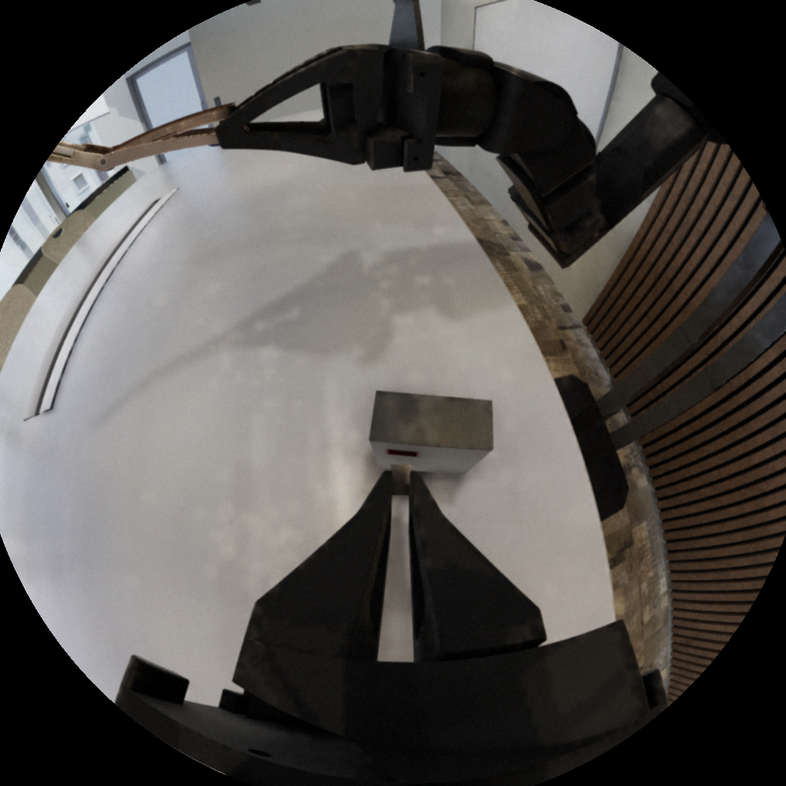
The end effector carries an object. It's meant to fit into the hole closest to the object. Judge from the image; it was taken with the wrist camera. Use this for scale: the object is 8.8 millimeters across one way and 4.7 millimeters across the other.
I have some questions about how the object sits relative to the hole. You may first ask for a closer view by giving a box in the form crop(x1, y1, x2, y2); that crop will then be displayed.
crop(340, 420, 440, 520)
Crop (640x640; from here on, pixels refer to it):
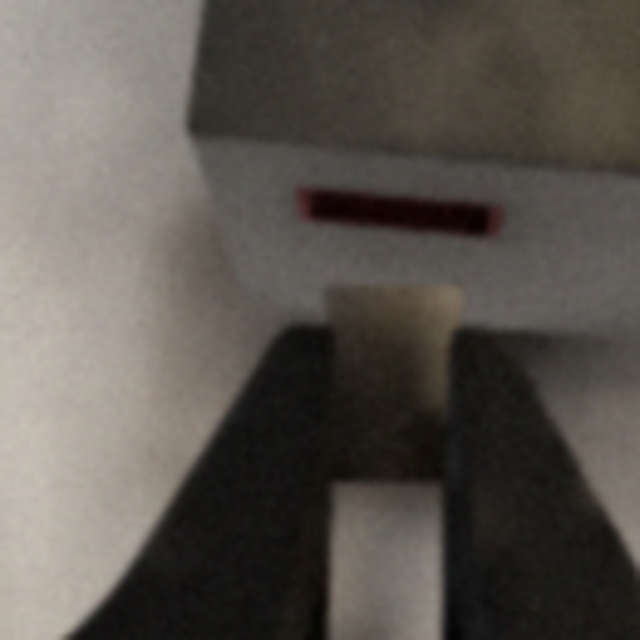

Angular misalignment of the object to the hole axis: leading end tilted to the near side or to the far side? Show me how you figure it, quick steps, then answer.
If it were straight, the object would be seen about 78° from end-on
It's seen about 94° from end-on
Its tail end leans 94 - 78 = 16° to the far side, so its leading end points to the near side
Final answer: near side

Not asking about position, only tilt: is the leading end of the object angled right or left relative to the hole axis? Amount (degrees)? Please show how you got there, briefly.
Leading end at (392, 283)
10 mm back along its center line: (389, 439)
If it were straight, that would be at (376, 439)
The difference has a component of 13.0 px right
At about 16.03 px/mm, that's 13.0 / 16.03 = 0.8 mm
Its tail end leans asin(0.8 / 10) = 5° that way, so its leading end points left
Final answer: left, 5°

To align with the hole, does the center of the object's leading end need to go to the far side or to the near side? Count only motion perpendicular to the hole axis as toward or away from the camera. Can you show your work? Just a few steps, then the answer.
Leading end at (392, 283), hole at (399, 213)
Gap along the axis ≈ 5.3 mm
Pushed straight in, it lands at (401, 203)
Its miss has a component of 10.1 px to the near side
Scale that way ≈ 3.89 px/mm
Offset = 10.1 / 3.89 = 2.6 mm
Final answer: far side

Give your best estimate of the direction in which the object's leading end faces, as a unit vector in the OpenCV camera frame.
[0.02, -0.98, 0.18]
